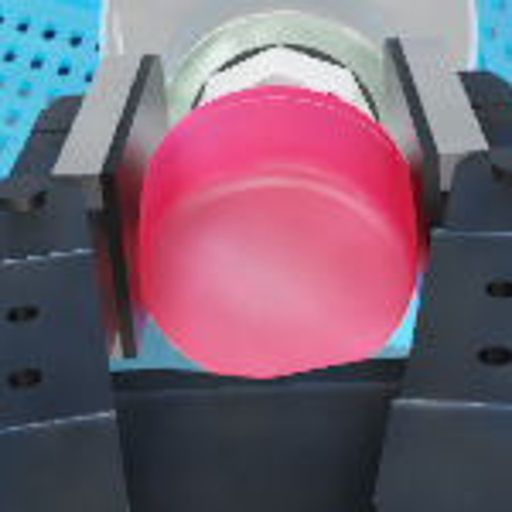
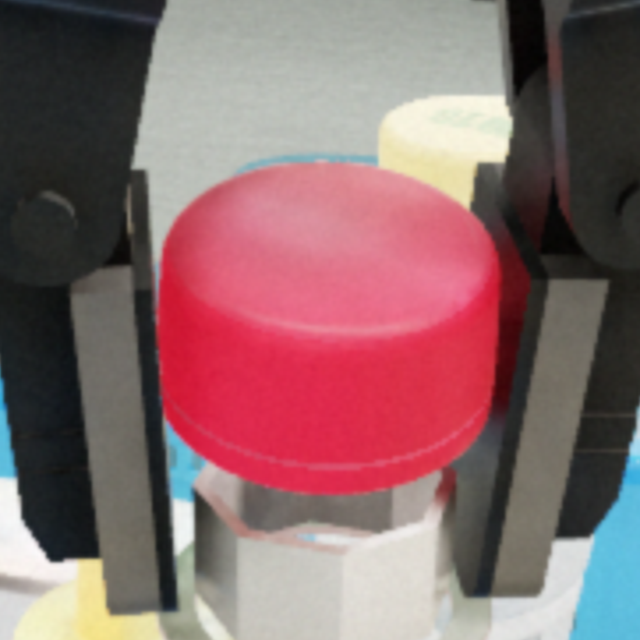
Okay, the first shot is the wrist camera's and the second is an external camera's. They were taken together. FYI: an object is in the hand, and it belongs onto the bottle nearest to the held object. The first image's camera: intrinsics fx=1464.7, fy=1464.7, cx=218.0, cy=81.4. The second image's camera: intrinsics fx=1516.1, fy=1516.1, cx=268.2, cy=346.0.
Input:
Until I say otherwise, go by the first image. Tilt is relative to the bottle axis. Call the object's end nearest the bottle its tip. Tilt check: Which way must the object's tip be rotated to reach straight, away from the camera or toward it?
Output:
The tip must be rotated 10° away from the camera.

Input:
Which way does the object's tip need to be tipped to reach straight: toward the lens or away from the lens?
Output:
Away from the lens, by 10°.

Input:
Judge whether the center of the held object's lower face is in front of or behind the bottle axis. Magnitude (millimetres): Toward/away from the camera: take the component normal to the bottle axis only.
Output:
0.2 mm in front

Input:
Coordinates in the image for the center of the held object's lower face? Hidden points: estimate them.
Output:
[277, 203]

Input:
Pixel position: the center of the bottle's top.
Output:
[282, 174]

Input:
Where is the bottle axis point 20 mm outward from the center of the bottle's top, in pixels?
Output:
[280, 239]

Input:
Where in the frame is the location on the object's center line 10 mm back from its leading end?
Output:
[277, 253]

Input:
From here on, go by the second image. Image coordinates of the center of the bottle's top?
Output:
[326, 478]

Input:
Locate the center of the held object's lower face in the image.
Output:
[323, 382]

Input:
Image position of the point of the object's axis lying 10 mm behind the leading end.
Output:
[328, 294]

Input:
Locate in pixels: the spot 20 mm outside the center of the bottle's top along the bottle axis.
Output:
[330, 287]

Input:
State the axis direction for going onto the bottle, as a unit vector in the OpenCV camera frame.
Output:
[0.00, 0.89, 0.45]

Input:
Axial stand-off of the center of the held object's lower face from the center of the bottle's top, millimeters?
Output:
10.2 mm

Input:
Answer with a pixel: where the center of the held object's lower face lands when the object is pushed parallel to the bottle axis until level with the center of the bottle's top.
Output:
[321, 477]

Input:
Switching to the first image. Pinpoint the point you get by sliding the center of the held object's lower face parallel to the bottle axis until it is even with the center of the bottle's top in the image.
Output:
[278, 172]

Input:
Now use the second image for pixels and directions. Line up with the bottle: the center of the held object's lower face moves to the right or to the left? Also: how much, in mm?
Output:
0.5 mm right
